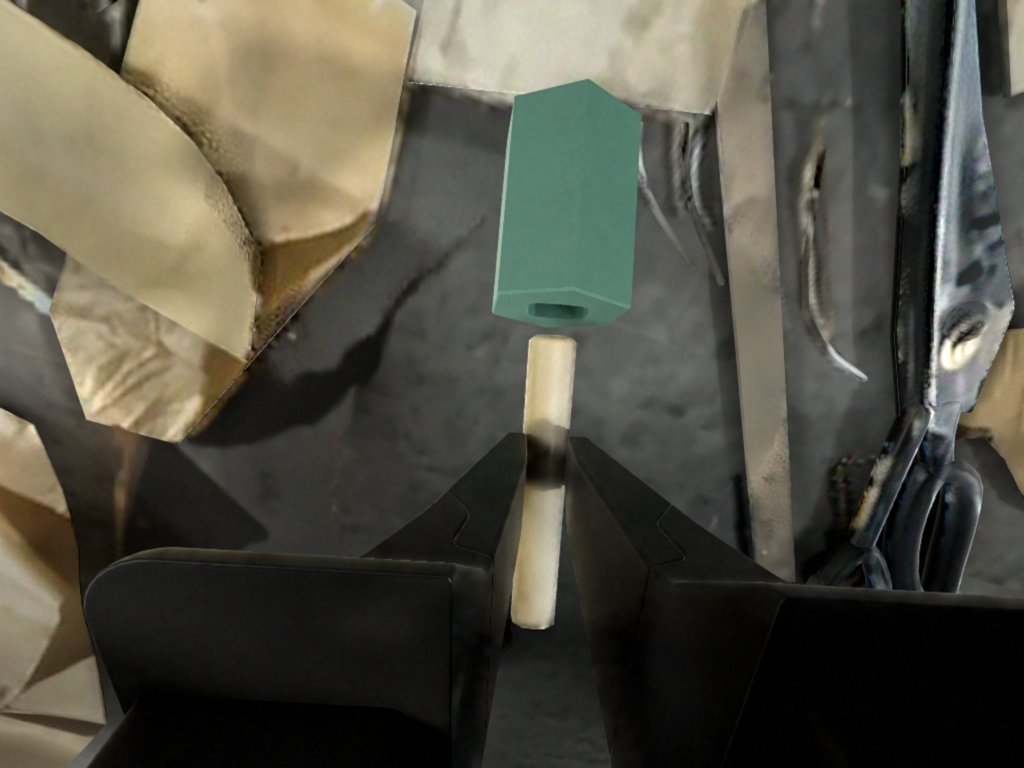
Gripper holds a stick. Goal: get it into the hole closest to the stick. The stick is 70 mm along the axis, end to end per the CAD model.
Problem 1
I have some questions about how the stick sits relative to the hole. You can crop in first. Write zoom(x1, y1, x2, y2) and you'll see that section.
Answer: zoom(480, 270, 710, 500)
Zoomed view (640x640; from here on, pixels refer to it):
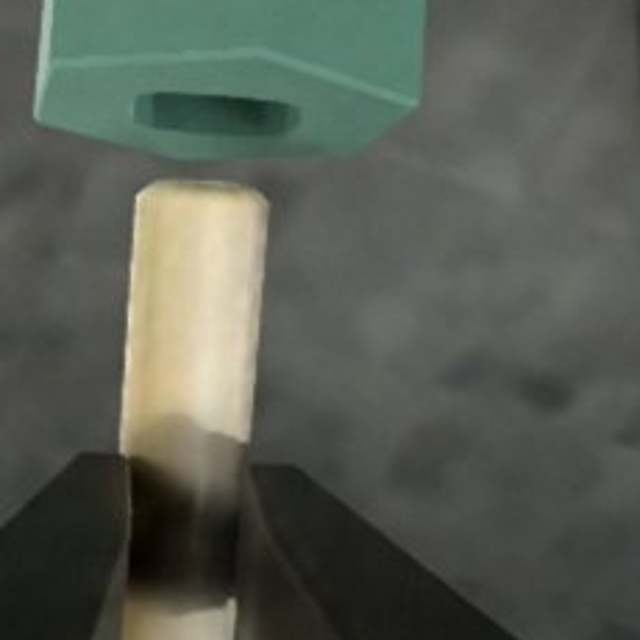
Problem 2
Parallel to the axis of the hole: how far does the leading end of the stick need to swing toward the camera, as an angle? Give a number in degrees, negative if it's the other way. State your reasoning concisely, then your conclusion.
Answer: If it were straight, the stick would be seen about 77° from end-on
It's seen about 93° from end-on
Its tail end leans 93 - 77 = 16° away from the camera, so its leading end points toward the camera
So: -16
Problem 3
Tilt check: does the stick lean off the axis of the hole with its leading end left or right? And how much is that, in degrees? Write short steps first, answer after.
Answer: Leading end at (203, 183)
30 mm back along its center line: (177, 538)
If it were straight, that would be at (176, 557)
The difference has a component of 0.5 px left
At about 12.31 px/mm, that's 0.5 / 12.31 = 0.0 mm
Its tail end leans asin(0.0 / 30) = 0° that way
So: 0°
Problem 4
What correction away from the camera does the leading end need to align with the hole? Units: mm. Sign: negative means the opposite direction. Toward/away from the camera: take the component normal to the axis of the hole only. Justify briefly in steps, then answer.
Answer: Leading end at (203, 183), hole at (214, 116)
Gap along the axis ≈ 3.9 mm
Pushed straight in, it lands at (207, 136)
Its miss has a component of 21.0 px away from the camera
Scale that way ≈ 3.3 px/mm
Offset = 21.0 / 3.3 = 6.4 mm
So: -6.4
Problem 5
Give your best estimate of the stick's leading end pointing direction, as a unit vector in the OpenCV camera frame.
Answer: [0.06, -0.99, -0.16]
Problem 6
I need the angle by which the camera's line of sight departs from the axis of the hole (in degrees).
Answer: 75°
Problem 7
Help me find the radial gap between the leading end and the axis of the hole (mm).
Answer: 6.4 mm
